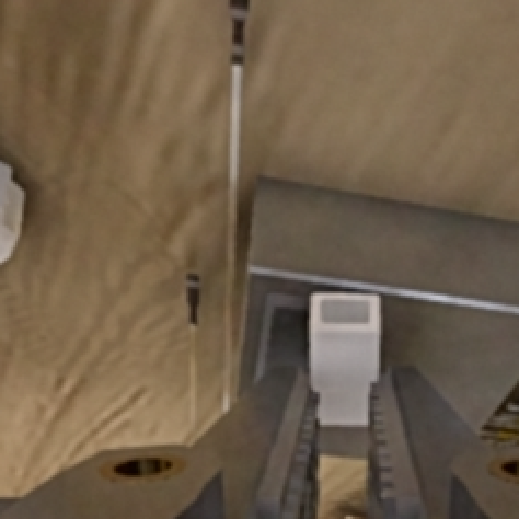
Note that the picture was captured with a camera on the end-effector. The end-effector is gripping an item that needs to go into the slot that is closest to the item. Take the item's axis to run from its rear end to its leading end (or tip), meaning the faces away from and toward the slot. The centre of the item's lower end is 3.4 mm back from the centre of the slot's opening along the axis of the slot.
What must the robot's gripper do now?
Turn the item 11° clockwise, as seen from its rear end. Shift the item 6.9 mm to the left and 10.5 mm away from the viewer. Then guide it straight in.
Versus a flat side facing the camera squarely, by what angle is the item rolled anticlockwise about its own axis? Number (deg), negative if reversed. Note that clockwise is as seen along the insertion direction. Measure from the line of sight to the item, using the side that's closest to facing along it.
0
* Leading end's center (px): (344, 348)
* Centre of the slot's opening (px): (304, 367)
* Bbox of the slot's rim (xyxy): [257, 305, 362, 415]
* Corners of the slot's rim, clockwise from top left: (273, 305), (362, 317), (327, 415), (257, 407)
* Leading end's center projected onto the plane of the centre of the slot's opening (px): (345, 331)
